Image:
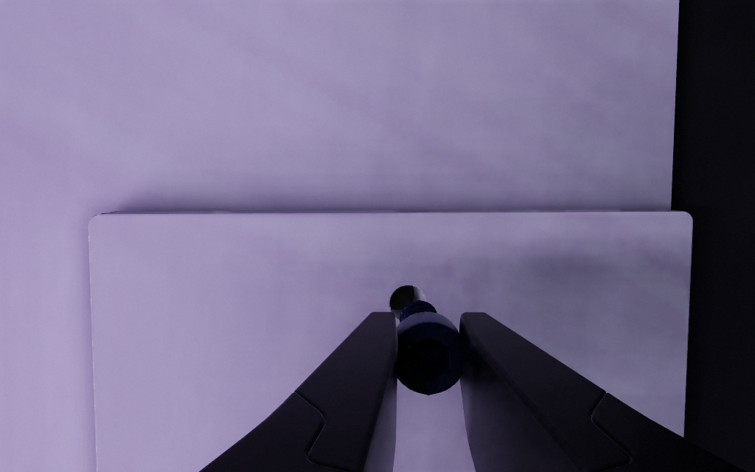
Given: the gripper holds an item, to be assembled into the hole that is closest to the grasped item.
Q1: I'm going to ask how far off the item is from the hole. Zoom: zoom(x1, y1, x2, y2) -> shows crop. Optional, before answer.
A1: zoom(360, 240, 500, 380)
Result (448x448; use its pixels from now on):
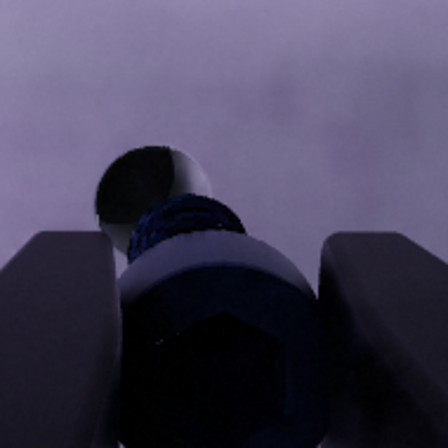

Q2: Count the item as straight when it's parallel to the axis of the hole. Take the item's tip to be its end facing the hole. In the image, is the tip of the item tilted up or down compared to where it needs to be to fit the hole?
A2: up

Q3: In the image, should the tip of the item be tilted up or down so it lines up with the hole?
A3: down

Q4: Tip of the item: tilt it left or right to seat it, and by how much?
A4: Left by 8°

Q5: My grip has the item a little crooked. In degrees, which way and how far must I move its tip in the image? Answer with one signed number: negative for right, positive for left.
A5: 8°

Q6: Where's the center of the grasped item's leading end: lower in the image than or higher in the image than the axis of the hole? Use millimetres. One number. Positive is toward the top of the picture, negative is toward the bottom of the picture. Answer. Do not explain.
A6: +2

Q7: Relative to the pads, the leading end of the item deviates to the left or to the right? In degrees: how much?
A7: Right, 1°
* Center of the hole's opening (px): [153, 203]
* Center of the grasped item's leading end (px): [188, 252]
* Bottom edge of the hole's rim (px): [152, 259]
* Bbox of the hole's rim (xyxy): [96, 146, 209, 259]
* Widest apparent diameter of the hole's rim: 114 px
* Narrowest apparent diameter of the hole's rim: 110 px
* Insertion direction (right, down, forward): [-0.14, -0.08, 0.99]
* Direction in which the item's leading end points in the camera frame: [0.00, -0.11, 0.99]
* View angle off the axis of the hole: 15°
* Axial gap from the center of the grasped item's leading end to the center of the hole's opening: 26 mm
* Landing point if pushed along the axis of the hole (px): [120, 183]
